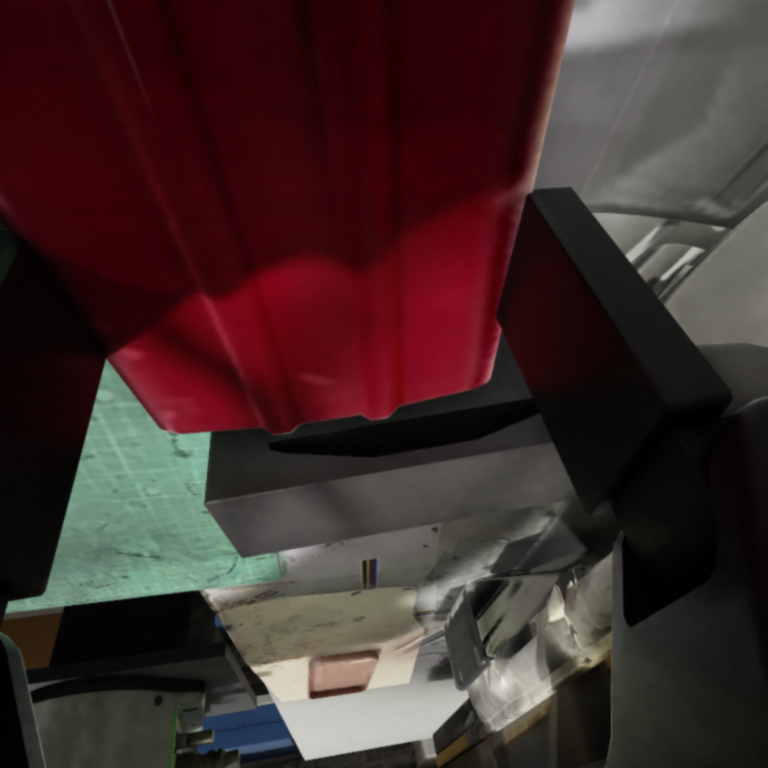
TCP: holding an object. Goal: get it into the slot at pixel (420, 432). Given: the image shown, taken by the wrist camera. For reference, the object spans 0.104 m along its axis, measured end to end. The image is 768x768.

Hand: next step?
Tilt the object's rear end 5.6° away from the viewer, pivoting on its leading end. Shift the object 17 mm to the right and 2 mm away from the viewer. Then slide it straight in.
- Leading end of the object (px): (330, 415)
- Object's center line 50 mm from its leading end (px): (274, 170)
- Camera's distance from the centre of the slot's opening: 10.7 cm
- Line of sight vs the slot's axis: 35.8°
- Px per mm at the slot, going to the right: 4.7
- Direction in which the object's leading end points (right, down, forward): [0.04, 0.59, 0.81]
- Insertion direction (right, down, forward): [0.08, 0.66, 0.75]
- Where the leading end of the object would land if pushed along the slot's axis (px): (339, 452)
